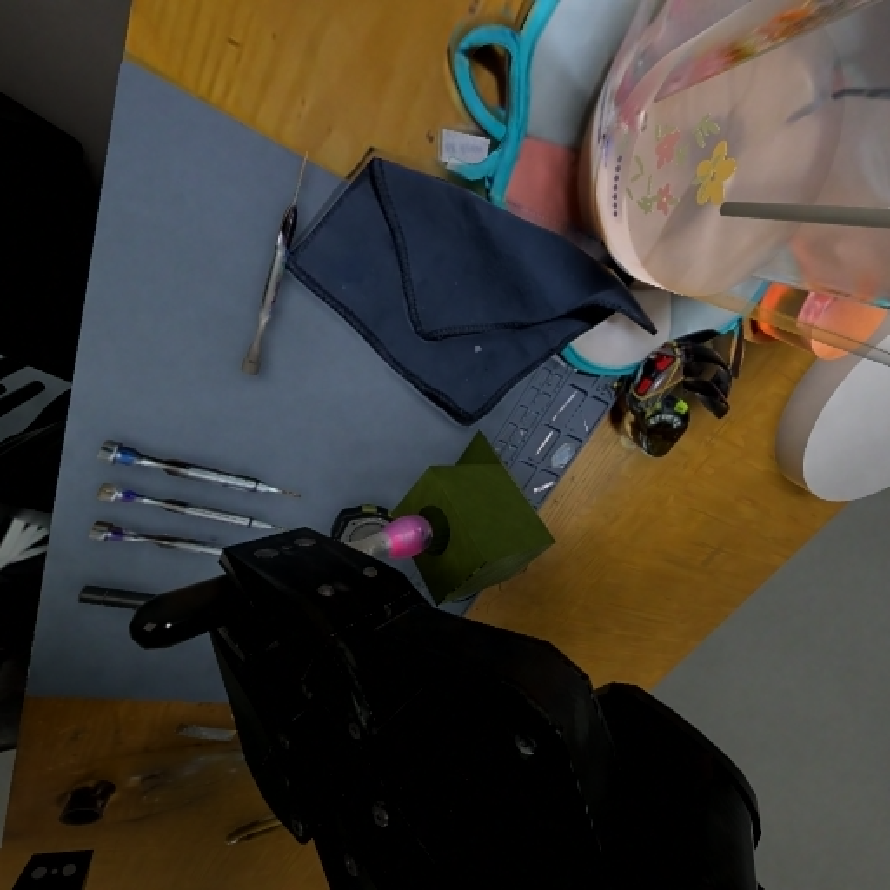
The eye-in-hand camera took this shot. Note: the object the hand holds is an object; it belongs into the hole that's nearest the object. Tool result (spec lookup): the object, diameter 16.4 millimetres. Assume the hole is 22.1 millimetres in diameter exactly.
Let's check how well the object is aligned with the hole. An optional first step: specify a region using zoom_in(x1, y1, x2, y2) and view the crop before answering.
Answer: zoom_in(300, 460, 480, 640)
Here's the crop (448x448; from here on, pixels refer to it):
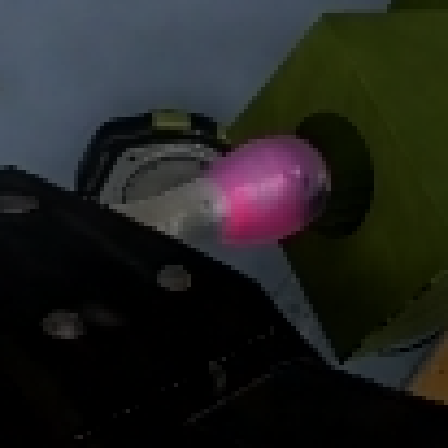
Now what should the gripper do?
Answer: Tilt the object's rear end 6 degrees toward the top of the picture and 7 degrees away from the viewer, pivoting on its leading end. Then guide it straight in.
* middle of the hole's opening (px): x=328, y=174
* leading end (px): x=312, y=173
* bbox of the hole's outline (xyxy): [285, 111, 374, 238]
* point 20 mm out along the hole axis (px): x=240, y=189
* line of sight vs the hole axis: 46 degrees
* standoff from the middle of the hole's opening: 3 mm
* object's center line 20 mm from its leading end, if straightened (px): x=221, y=188
